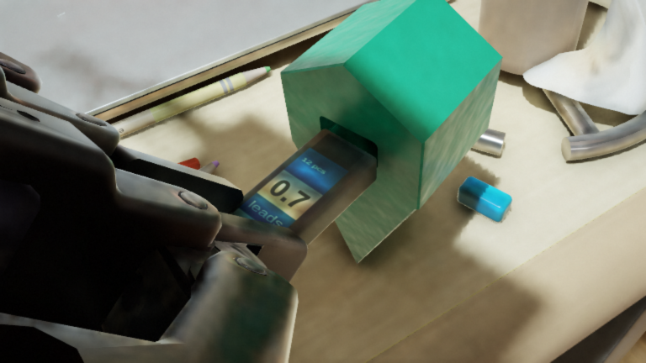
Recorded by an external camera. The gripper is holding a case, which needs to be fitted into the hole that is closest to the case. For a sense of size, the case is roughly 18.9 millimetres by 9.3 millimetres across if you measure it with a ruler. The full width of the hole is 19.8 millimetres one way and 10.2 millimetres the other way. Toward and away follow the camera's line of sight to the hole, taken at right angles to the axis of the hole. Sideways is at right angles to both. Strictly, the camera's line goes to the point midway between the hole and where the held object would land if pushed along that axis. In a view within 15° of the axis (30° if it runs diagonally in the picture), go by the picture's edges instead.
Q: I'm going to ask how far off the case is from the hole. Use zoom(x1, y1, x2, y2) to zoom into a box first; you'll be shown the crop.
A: zoom(210, 70, 440, 300)
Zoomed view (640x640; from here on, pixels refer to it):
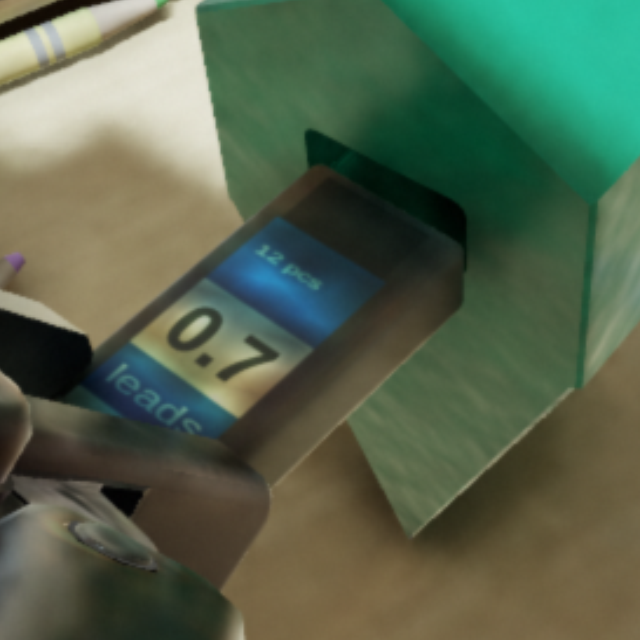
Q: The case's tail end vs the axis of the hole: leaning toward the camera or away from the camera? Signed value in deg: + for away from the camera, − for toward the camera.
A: 1
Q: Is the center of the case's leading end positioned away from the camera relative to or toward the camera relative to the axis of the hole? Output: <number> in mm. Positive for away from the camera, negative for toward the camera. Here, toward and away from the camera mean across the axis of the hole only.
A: -1
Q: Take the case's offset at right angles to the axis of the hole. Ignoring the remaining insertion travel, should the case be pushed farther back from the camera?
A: Yes.
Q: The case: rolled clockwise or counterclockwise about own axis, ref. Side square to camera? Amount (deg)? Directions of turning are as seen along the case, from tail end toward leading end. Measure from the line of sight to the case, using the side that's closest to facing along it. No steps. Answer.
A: counterclockwise, 32°
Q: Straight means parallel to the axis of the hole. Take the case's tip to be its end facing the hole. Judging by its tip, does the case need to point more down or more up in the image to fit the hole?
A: up
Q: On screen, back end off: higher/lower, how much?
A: Higher, 3°
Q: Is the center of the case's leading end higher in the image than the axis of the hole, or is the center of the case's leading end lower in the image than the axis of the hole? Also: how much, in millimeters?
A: lower, 3 mm
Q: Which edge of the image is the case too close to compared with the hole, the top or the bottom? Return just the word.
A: bottom
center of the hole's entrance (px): [384, 200]
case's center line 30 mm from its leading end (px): [174, 425]
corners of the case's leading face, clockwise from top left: [317, 153], [470, 241], [470, 306], [324, 218]
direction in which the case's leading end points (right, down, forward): [0.67, -0.60, 0.44]
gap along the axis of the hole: 3 mm
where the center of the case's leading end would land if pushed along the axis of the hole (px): [409, 214]
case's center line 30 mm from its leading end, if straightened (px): [186, 435]
